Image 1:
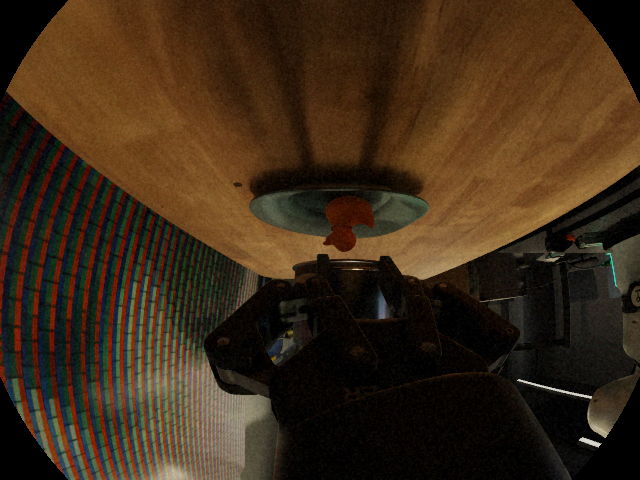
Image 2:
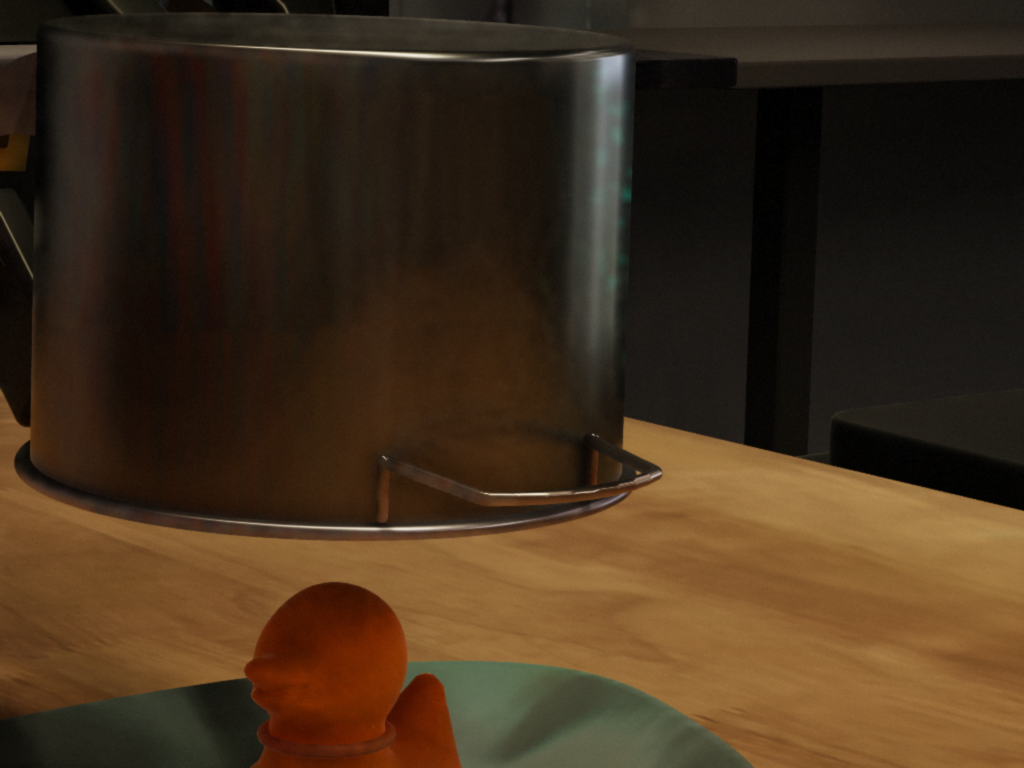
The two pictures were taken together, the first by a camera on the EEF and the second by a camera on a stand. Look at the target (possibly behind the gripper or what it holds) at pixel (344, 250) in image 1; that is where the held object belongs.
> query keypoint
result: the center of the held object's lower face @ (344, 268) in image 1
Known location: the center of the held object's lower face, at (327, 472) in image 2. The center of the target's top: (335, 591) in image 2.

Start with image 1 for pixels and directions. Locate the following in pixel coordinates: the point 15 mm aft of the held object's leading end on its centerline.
(344, 284)
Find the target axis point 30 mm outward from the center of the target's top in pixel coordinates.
(344, 281)
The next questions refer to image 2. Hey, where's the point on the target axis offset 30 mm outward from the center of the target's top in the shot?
(338, 401)
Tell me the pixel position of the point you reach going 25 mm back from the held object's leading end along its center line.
(331, 312)
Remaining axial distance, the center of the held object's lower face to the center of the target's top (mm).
18.5 mm
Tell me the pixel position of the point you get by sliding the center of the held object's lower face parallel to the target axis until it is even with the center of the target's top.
(325, 588)
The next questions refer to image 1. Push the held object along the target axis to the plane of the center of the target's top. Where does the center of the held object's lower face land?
(344, 249)
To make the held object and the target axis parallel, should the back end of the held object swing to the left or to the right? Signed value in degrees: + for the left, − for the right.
0
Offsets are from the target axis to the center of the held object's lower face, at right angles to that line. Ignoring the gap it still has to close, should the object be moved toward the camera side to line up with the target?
No
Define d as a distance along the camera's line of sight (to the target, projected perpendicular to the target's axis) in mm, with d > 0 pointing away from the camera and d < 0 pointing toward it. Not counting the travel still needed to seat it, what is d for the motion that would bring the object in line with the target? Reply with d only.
2.4
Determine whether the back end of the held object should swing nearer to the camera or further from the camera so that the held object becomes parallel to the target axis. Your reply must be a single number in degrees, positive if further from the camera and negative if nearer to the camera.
-1
